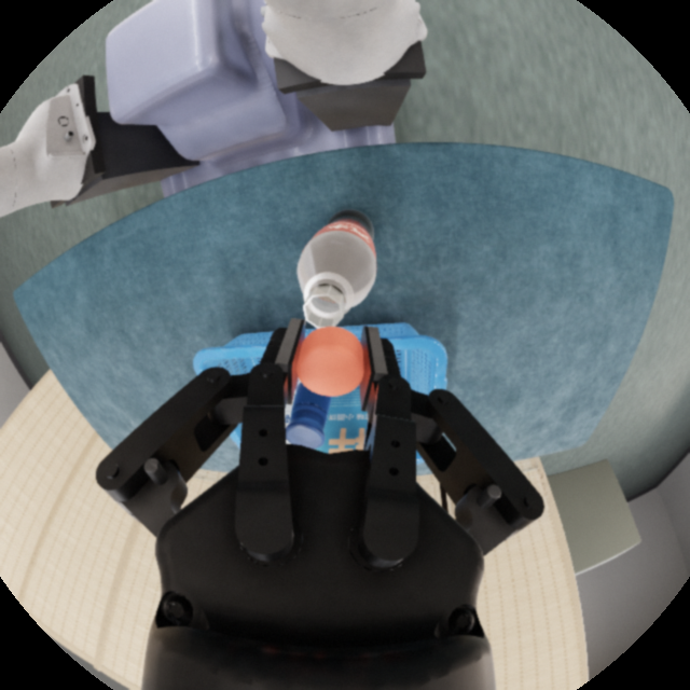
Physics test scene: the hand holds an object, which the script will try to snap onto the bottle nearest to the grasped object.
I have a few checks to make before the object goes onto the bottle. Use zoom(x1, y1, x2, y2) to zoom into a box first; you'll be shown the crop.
zoom(290, 270, 420, 400)
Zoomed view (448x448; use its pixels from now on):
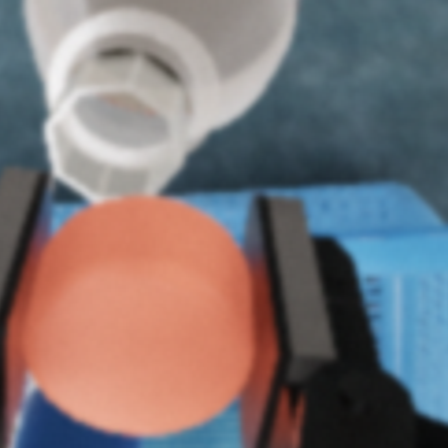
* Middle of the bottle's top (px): (113, 146)
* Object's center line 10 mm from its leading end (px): (140, 326)
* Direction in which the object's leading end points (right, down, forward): [0.02, -0.57, 0.82]
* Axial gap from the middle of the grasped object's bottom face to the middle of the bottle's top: 34 mm
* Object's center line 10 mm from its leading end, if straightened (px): (135, 325)
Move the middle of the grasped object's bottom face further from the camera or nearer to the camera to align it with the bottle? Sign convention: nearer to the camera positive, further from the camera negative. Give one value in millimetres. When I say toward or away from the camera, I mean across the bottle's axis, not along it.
0
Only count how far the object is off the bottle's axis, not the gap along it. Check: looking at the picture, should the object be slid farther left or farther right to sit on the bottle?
Farther left
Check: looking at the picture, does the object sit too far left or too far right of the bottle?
Too far right
